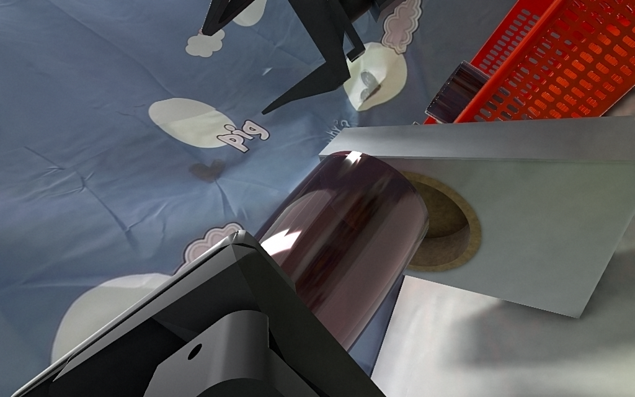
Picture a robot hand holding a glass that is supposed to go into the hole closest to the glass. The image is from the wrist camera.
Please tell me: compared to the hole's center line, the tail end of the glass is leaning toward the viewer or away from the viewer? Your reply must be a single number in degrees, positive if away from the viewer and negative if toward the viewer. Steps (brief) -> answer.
Leading end at (366, 202)
50 mm back along its center line: (319, 264)
If it were straight, that would be at (330, 264)
The difference has a component of 7.6 px away from the viewer
At about 1.01 px/mm, that's 7.6 / 1.01 = 7.5 mm
Its tail end leans asin(7.5 / 50) = 9° that way, so its leading end points toward the viewer
So: 9
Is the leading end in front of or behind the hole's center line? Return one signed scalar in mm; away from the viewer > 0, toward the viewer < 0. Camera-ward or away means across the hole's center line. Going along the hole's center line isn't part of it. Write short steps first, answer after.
Leading end at (366, 202), hole at (404, 226)
Gap along the axis ≈ 13.2 mm
Pushed straight in, it lands at (374, 190)
Its miss has a component of 19.9 px toward the viewer
Scale that way ≈ 1.09 px/mm
Offset = 19.9 / 1.09 = 18.3 mm
So: -18.3
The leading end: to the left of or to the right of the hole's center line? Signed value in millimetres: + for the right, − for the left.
-27.6
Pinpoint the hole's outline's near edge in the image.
(428, 185)
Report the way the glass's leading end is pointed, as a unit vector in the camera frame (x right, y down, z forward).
[0.59, -0.64, 0.49]
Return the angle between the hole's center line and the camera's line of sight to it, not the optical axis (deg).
46°
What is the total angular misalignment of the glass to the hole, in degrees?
11°
